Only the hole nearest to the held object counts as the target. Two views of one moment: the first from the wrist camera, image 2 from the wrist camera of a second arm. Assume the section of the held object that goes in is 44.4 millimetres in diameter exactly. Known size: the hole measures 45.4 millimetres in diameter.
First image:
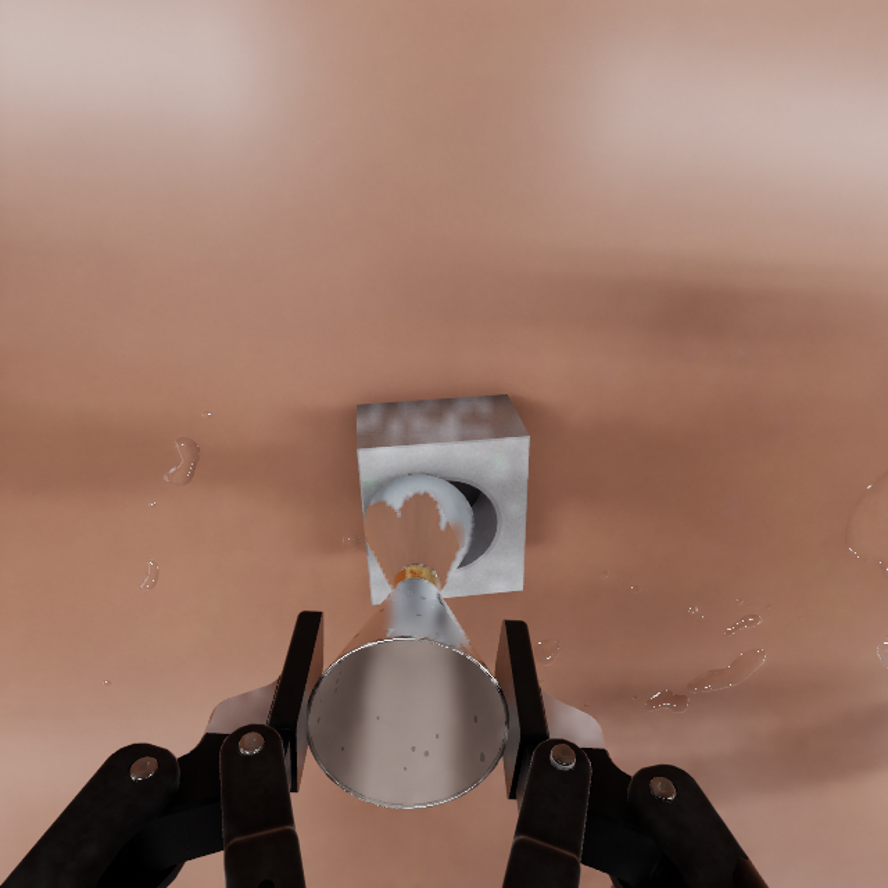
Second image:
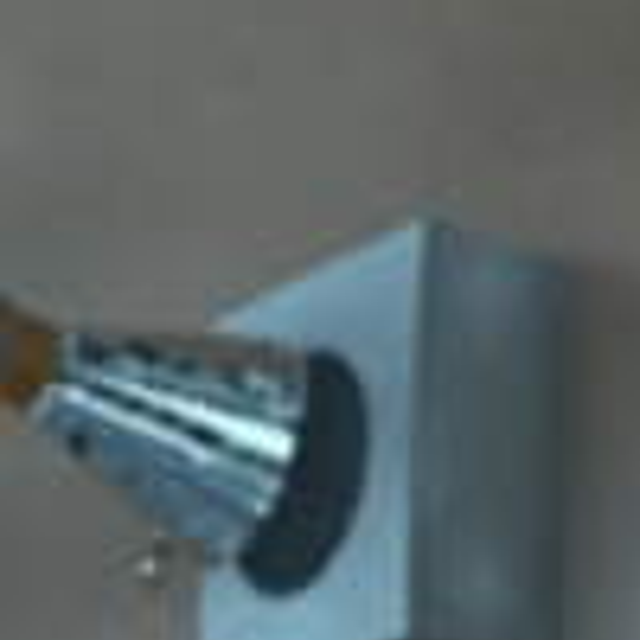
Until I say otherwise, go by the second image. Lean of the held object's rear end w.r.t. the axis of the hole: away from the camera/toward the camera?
away
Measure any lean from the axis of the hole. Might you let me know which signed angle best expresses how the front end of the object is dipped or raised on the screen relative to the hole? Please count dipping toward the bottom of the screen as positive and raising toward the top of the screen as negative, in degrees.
+8.7°
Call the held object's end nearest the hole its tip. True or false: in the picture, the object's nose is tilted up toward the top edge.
False
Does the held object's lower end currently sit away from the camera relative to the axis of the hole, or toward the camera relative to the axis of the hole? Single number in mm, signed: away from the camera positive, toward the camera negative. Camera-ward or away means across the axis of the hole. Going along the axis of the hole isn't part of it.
11.7
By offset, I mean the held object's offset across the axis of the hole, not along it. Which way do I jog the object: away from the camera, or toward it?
toward
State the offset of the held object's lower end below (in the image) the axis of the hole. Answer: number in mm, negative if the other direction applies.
-1.9
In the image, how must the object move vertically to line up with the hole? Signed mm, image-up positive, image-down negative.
-1.9 mm
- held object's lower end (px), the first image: (419, 526)
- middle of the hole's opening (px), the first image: (443, 527)
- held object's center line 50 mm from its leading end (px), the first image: (415, 587)
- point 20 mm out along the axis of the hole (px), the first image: (449, 557)
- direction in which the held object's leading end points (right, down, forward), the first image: [-0.01, -0.28, 0.96]
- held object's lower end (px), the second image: (243, 453)
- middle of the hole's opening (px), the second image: (296, 474)
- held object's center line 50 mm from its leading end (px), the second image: (39, 369)
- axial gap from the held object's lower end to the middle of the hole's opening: 6.2 mm
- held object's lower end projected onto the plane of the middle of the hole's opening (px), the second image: (266, 458)
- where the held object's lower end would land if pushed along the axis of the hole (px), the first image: (418, 518)
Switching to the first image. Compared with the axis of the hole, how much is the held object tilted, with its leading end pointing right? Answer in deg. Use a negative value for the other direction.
4.5
